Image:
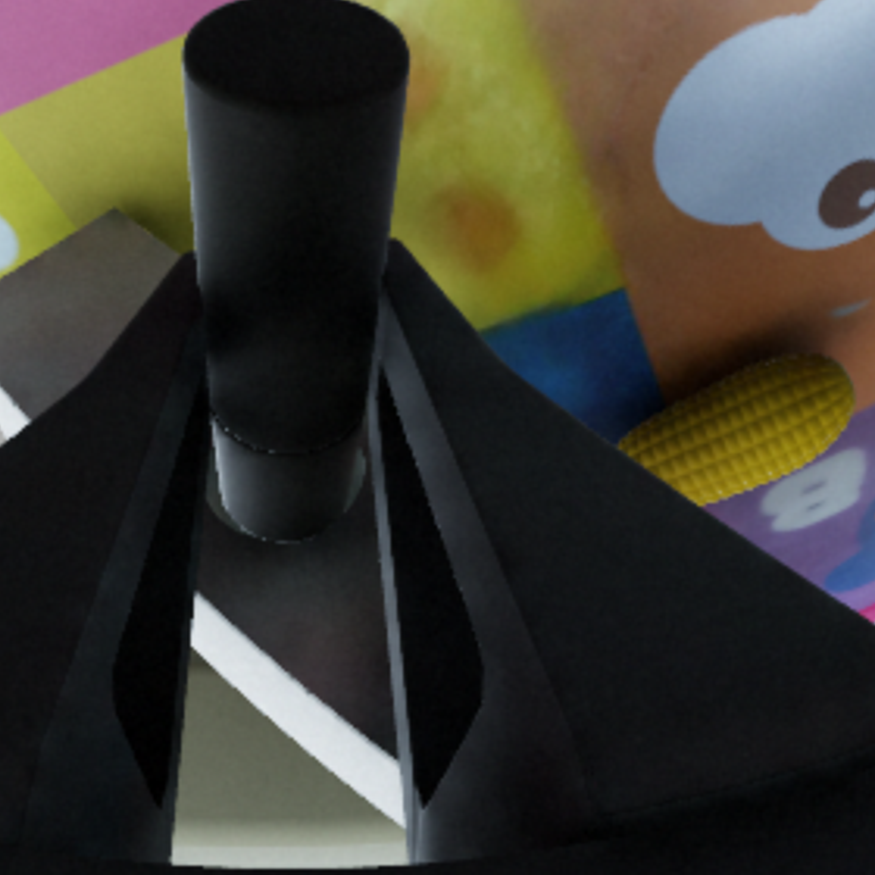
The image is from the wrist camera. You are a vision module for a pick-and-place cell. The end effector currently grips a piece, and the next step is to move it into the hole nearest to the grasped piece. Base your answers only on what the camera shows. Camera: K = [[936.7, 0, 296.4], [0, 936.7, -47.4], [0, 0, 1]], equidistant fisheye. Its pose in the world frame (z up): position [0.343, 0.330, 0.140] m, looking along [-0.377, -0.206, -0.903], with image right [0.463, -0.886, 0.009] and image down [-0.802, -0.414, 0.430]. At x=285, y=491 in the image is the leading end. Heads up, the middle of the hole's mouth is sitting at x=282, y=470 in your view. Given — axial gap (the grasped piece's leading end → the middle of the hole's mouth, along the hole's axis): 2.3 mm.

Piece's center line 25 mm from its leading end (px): x=287, y=387
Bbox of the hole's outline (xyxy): [202, 408, 364, 539]
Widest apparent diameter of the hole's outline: 163 px
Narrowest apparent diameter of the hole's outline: 129 px
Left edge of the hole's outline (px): x=203, y=490
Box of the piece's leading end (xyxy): [221, 441, 349, 544]
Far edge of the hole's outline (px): x=265, y=411
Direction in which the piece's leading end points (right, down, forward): [-0.02, 0.90, 0.43]
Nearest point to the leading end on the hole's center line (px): x=280, y=462
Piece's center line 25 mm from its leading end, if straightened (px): x=255, y=387
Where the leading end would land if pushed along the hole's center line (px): x=287, y=499

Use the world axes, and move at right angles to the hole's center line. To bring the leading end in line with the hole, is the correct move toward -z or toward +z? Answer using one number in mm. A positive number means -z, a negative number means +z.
5

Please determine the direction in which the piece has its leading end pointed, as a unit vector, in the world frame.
[-0.90, -0.44, -0.01]

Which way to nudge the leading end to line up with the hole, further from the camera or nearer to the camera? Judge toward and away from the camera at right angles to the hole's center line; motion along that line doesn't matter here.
Further

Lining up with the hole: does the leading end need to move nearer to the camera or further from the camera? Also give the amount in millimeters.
5 mm further

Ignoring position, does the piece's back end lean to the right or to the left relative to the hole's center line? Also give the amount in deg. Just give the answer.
9° right

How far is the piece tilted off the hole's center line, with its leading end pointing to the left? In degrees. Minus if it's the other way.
9

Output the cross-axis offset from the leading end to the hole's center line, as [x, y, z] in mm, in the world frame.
[-0.4, 0.6, -5.1]

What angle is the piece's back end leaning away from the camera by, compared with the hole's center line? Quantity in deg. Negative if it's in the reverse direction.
-2
